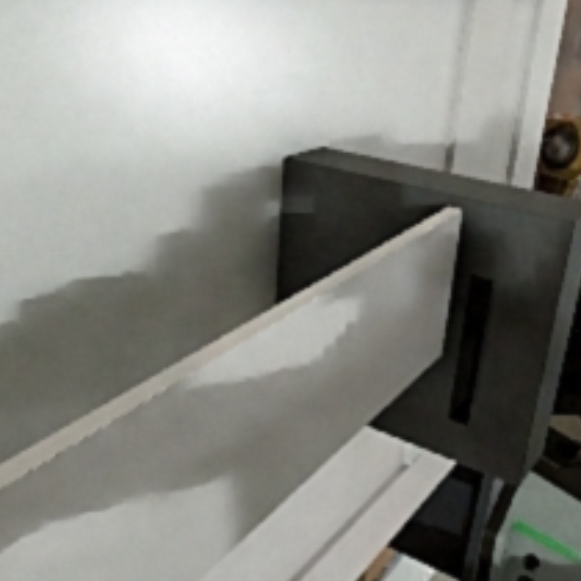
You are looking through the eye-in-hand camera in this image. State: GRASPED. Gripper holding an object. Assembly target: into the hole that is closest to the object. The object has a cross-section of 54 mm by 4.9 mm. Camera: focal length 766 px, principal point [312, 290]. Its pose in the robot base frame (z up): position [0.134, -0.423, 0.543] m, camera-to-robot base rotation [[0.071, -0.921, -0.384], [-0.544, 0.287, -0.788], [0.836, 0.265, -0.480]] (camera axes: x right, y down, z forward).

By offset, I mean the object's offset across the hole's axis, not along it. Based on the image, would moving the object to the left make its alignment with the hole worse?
Yes

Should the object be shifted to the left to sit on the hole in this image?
No

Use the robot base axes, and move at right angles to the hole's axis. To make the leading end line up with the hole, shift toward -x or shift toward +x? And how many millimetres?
-x, 24.0 mm

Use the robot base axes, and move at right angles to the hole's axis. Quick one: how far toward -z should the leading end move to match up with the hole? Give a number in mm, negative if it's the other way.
-11.4

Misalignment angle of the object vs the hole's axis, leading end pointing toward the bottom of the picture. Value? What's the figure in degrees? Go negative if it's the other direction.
-2

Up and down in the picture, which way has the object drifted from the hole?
Up

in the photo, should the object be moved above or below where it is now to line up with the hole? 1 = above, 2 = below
2

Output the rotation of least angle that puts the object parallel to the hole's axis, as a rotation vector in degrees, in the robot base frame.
[0, 0, -2]

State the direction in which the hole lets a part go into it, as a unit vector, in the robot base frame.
[0.00, -1.00, 0.00]

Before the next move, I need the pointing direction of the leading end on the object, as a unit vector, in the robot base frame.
[0.03, -1.00, -0.01]

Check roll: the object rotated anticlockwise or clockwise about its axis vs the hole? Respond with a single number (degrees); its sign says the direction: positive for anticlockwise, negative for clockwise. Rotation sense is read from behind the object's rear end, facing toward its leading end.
0

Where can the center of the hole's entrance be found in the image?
[469, 352]

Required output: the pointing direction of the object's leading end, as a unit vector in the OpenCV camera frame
[0.54, -0.32, 0.78]

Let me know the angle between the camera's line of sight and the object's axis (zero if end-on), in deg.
30 degrees

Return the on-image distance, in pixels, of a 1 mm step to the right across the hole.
2.8

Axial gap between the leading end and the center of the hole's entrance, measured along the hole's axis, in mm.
3.3 mm

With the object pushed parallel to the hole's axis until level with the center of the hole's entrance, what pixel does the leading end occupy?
[449, 280]

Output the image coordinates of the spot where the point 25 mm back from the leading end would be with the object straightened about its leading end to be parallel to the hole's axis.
[412, 305]
